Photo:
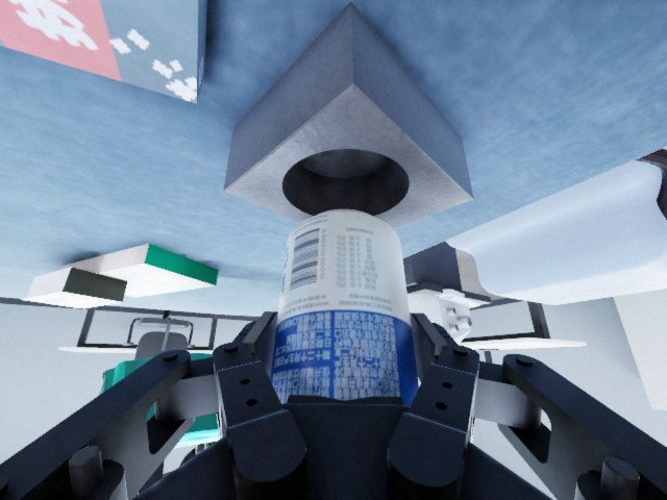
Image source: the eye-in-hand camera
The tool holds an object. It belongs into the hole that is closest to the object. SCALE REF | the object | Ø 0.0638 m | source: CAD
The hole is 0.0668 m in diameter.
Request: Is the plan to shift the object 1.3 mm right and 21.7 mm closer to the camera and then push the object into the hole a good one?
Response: Not yet. Swing the object's tail end 11° farther from the camera, pivoting on its leading end. Then make that move, and guide it straight in.
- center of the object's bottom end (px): [343, 235]
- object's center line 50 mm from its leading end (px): [343, 318]
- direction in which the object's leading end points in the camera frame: [0.02, -0.84, 0.53]
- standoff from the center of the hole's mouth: 16.0 mm
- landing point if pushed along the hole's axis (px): [343, 211]
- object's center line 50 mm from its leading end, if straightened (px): [344, 322]
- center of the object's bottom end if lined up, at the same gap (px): [345, 218]
